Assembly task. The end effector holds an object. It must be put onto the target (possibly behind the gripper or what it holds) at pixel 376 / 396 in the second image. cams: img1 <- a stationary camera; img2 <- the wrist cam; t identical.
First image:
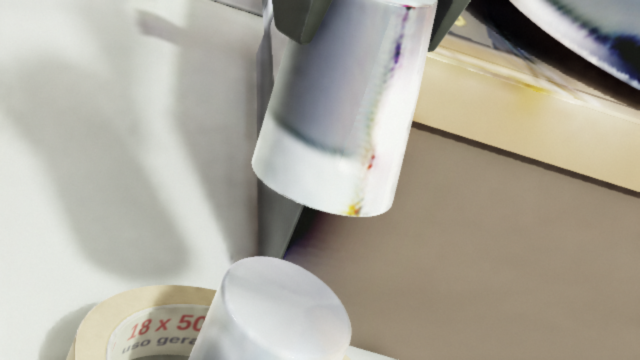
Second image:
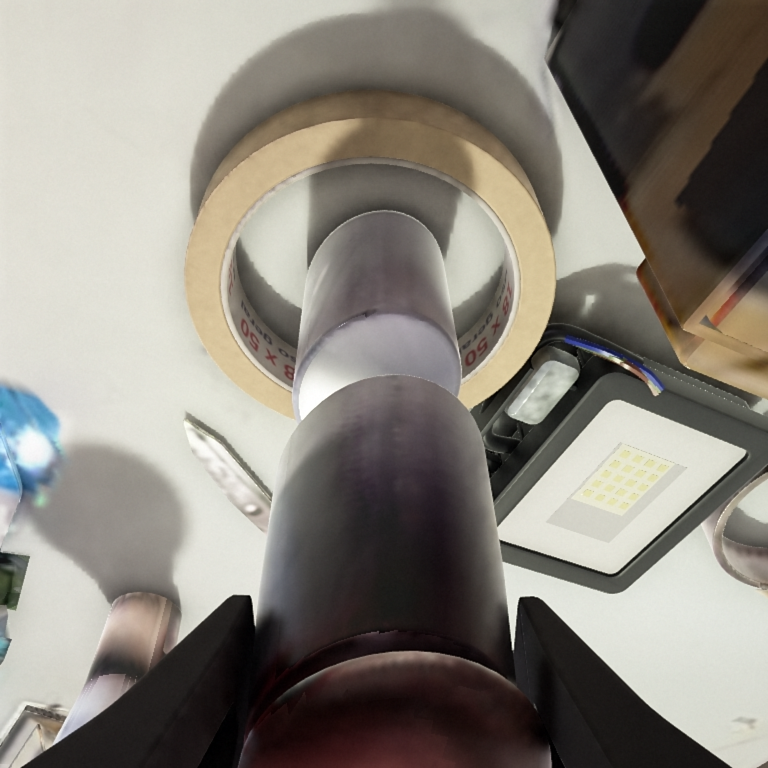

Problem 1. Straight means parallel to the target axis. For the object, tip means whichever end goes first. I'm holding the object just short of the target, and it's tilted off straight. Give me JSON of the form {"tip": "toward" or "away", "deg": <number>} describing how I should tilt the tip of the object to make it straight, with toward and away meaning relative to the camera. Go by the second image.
{"tip": "toward", "deg": 13}
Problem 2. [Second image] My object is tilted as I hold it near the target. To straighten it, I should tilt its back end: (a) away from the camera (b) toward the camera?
a
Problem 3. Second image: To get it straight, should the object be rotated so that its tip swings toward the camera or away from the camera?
Toward the camera
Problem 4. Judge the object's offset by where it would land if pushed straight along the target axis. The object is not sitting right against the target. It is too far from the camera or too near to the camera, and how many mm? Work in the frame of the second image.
Too near to the camera, by 8.5 mm.
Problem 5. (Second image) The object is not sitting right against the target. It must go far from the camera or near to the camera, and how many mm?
Far from the camera, by 8.5 mm.
